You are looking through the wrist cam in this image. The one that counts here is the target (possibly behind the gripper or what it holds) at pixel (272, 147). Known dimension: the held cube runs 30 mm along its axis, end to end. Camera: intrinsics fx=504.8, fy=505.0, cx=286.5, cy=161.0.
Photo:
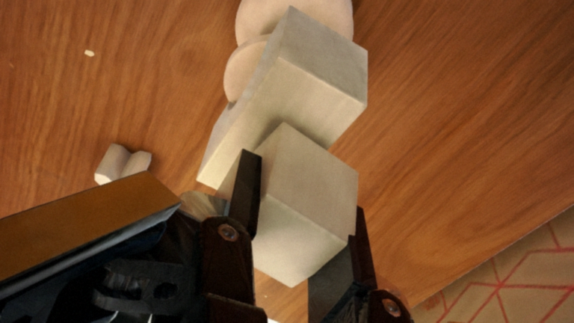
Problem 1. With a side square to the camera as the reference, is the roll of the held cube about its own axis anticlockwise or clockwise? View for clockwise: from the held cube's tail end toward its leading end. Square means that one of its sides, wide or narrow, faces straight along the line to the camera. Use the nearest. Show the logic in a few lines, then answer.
Across its leading end, its midline runs from (256, 146) to (329, 194)
Square to the camera, that would run from (249, 161) to (339, 180)
So it's rolled about 28° clockwise
=> clockwise
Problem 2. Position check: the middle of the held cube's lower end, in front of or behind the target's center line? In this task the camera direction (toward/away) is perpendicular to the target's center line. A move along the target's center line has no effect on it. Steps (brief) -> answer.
Leading end at (294, 171), target at (272, 147)
Gap along the axis ≈ 4.6 mm
Pushed straight on, it lands at (296, 160)
Its miss has a component of 8.0 px away from the viewer
Scale that way ≈ 2.25 px/mm
Offset = 8.0 / 2.25 = 3.6 mm
=> behind
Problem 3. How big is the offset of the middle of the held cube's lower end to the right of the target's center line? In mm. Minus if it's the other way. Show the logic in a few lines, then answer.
Leading end at (294, 171), target at (272, 147)
Gap along the axis ≈ 4.6 mm
Pushed straight on, it lands at (296, 160)
Its miss has a component of 26.0 px to the right
Scale that way ≈ 3.17 px/mm
Offset = 26.0 / 3.17 = 8.2 mm
=> 8.2
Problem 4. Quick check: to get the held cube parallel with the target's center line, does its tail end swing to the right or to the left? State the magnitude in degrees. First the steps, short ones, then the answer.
Leading end at (294, 171)
20 mm back along its center line: (284, 219)
If it were straight, that would be at (285, 221)
The difference has a component of 1.7 px to the left
At about 3.52 px/mm, that's 1.7 / 3.52 = 0.5 mm
Its tail end leans asin(0.5 / 20) = 1° that way, so its leading end points to the right
=> right, 1°
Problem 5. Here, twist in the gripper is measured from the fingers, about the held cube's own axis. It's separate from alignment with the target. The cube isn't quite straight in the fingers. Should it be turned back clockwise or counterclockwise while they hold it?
It should be turned back counterclockwise, 8 degrees.
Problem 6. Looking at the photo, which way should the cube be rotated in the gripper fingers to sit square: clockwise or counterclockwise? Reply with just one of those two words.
counterclockwise
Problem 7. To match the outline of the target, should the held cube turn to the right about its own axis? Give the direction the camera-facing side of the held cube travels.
no
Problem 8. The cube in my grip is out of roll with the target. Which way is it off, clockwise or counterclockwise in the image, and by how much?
Clockwise, by 7°.
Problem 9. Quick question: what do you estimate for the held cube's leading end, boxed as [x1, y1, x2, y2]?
[232, 119, 359, 214]
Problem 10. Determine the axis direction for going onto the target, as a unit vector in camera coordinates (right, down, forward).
[0.14, -0.70, 0.70]
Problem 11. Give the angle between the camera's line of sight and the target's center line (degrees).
44°
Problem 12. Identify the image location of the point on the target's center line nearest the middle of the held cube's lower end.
(270, 157)
